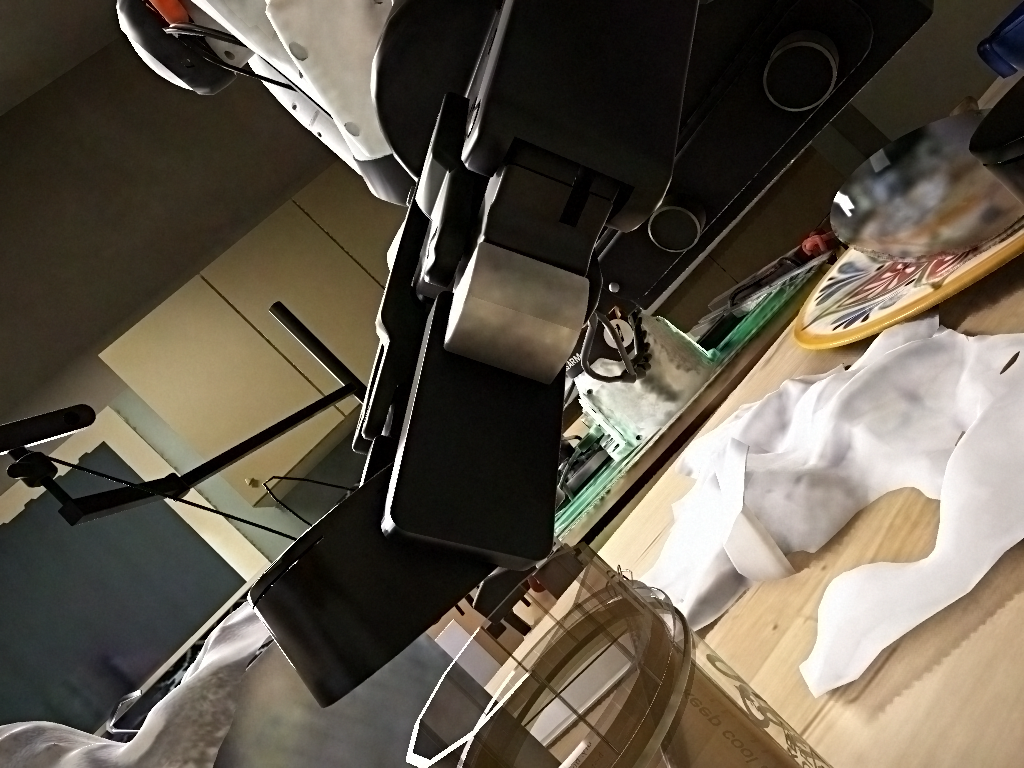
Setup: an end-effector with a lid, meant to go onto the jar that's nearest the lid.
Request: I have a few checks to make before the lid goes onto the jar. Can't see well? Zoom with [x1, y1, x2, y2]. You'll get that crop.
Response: [200, 288, 680, 768]
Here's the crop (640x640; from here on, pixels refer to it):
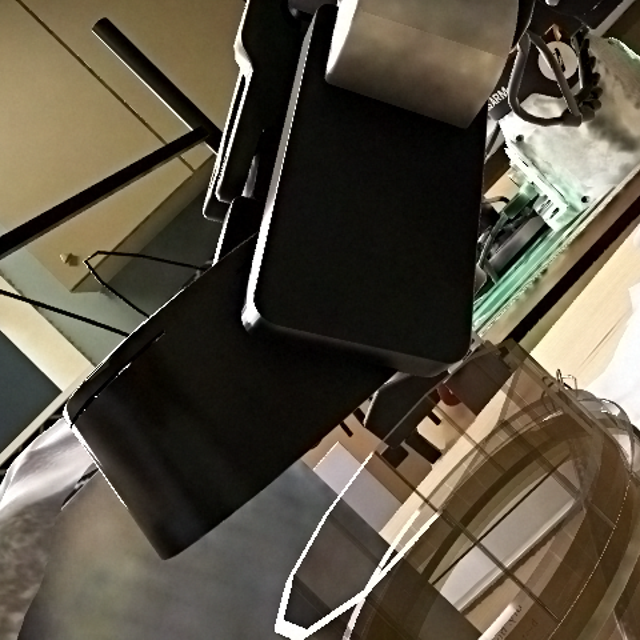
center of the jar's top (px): [401, 472]
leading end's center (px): [335, 407]
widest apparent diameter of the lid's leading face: 429 px
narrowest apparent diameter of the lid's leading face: 26 px
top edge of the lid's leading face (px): [482, 278]
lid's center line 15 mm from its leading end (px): [261, 312]
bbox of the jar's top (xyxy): [275, 339, 523, 638]
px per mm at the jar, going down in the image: 8.5
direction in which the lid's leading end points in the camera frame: [0.64, 0.76, -0.13]
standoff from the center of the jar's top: 11.3 mm
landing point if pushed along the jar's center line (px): [401, 471]
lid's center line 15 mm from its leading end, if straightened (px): [248, 322]
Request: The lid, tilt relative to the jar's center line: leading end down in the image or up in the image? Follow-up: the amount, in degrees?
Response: down, 8°
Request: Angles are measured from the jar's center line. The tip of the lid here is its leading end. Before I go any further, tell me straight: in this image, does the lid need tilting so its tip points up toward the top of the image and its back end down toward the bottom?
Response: Yes
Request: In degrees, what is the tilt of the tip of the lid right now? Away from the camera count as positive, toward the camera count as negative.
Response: -4°
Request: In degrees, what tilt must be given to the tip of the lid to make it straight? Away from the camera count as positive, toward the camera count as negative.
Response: +4°
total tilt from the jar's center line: 9°
